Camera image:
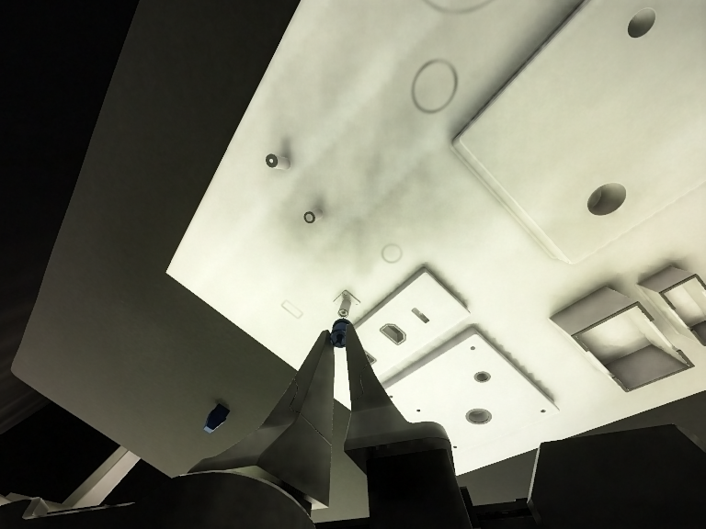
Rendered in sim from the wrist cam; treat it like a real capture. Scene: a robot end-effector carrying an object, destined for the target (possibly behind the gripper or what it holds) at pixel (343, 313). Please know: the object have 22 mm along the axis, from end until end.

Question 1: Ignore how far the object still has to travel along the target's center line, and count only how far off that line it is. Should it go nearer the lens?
No

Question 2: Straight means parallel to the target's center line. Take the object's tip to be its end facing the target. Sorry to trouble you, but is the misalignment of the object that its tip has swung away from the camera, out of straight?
Yes

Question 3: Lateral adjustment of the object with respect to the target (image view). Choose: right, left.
Left

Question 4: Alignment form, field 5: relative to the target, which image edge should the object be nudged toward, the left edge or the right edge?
Left edge
